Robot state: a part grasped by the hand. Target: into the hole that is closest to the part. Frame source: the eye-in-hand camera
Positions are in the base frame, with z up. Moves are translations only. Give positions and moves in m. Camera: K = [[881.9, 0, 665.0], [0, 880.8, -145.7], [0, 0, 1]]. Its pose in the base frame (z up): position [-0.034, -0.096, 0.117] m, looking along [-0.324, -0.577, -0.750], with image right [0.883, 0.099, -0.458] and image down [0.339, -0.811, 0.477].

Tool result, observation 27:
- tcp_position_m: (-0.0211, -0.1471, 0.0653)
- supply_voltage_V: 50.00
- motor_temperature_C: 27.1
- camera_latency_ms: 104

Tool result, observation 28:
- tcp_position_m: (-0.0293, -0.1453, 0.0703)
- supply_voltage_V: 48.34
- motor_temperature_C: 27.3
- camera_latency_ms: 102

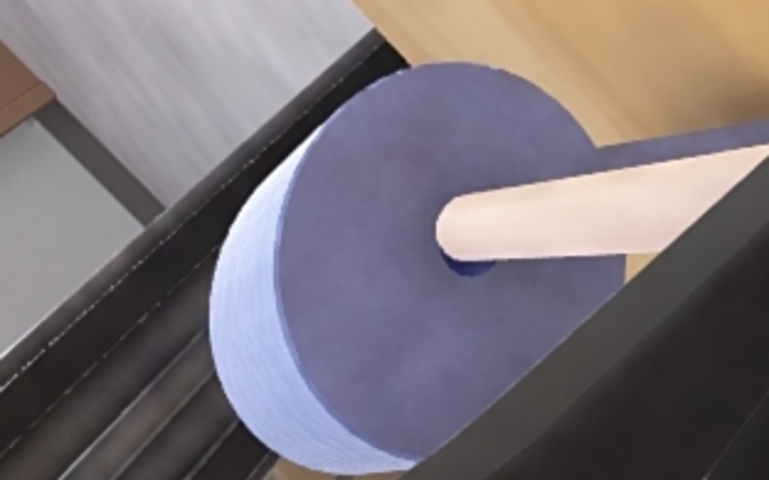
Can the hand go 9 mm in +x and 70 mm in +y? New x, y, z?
(-0.0203, -0.0753, 0.0703)
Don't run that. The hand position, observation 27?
(-0.0211, -0.1471, 0.0653)
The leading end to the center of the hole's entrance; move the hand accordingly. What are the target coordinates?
(-0.0307, -0.1560, 0.0655)
